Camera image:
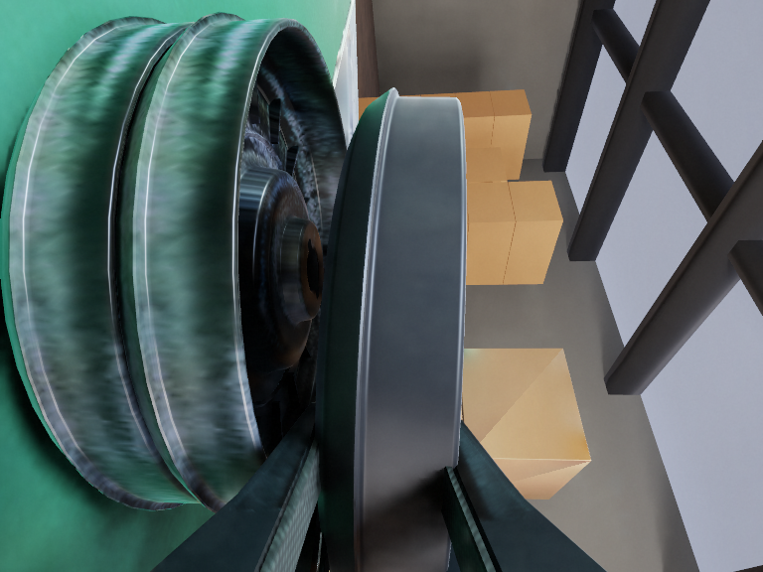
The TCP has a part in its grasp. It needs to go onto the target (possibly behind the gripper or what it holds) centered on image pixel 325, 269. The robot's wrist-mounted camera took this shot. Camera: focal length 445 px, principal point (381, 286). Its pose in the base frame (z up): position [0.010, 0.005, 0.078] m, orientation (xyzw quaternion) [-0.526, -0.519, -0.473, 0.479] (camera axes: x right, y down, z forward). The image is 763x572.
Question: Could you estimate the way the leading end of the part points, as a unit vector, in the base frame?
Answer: [-0.06, 0.00, -1.00]
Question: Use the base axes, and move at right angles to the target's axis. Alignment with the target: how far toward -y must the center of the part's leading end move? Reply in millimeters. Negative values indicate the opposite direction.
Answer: -0.4
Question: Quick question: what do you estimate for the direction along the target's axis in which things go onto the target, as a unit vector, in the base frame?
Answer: [0.00, 0.00, -1.00]
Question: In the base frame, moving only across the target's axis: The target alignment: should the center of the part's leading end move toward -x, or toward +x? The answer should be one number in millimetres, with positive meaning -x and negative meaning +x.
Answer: 20.3
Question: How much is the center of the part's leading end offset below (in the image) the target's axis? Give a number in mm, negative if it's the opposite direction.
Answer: 20.3
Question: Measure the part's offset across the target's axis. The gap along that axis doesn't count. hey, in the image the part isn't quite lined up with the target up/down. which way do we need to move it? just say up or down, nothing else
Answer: up
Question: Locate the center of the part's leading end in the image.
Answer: (361, 334)
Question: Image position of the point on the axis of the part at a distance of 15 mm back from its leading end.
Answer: (409, 336)
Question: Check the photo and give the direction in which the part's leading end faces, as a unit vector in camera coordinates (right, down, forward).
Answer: [-0.99, -0.05, 0.09]
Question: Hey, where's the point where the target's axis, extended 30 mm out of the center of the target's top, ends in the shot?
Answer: (421, 267)
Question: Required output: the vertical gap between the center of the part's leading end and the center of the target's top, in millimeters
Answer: 11.2
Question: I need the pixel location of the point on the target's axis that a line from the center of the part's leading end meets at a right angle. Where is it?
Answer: (360, 268)
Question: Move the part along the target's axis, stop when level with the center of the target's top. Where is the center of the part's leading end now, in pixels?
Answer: (326, 334)
